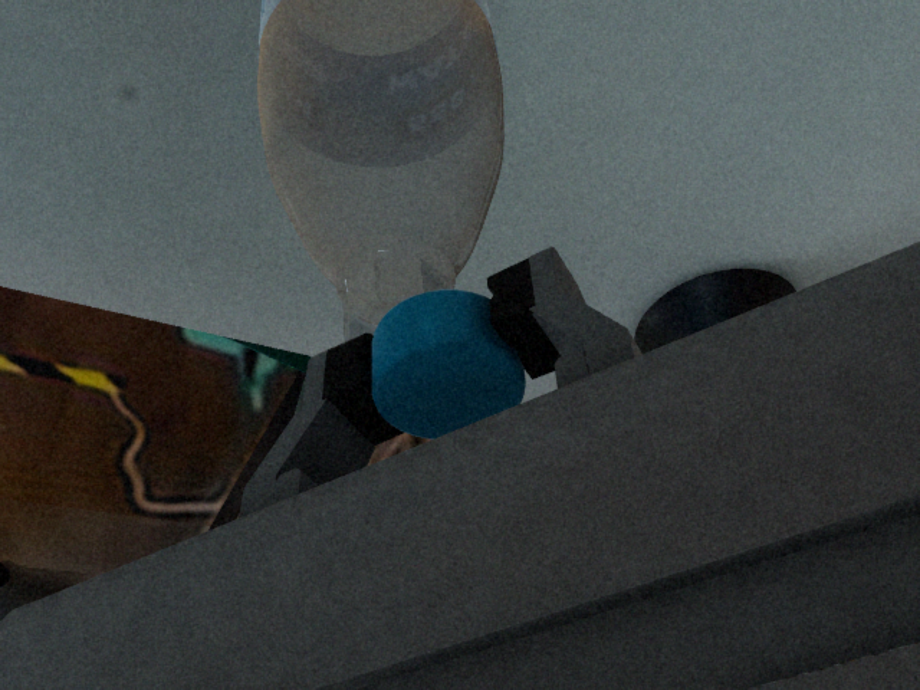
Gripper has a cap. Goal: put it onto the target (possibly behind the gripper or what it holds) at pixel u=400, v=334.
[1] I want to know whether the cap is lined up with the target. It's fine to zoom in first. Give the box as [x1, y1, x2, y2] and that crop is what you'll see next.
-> [260, 150, 580, 470]
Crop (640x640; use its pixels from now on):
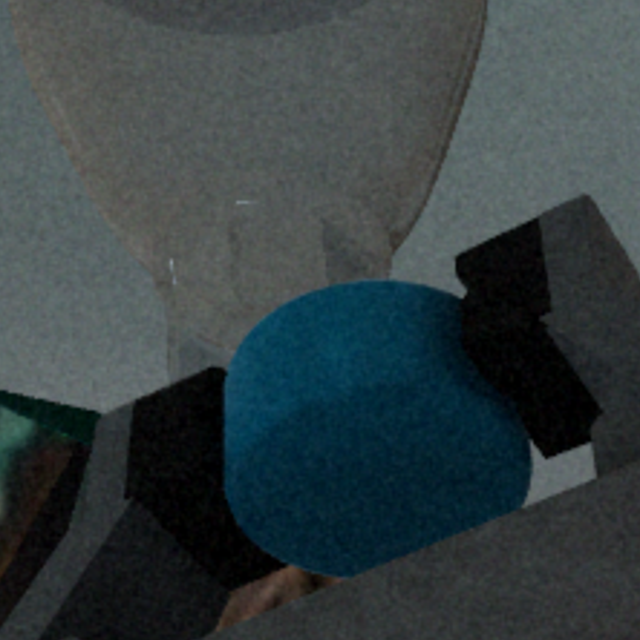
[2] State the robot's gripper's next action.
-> Swing the cap's rear end 4° further from the camera, pivoting on its leading end. Move the cap 9.5 mm to the left and 2.3 mm further from the camera. Then guide it straight on.
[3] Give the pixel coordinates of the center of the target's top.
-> [280, 368]
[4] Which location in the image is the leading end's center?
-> [371, 382]
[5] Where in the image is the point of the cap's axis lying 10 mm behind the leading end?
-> [377, 452]
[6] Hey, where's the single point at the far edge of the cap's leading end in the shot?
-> [378, 478]
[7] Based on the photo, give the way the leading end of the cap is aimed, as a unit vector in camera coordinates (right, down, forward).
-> [-0.07, -0.72, 0.69]
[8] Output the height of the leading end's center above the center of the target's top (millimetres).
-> 5.0 mm
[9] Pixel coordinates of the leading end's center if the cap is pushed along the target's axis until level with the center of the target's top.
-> [367, 346]
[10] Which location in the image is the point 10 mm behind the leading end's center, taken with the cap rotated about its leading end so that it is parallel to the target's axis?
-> [380, 457]
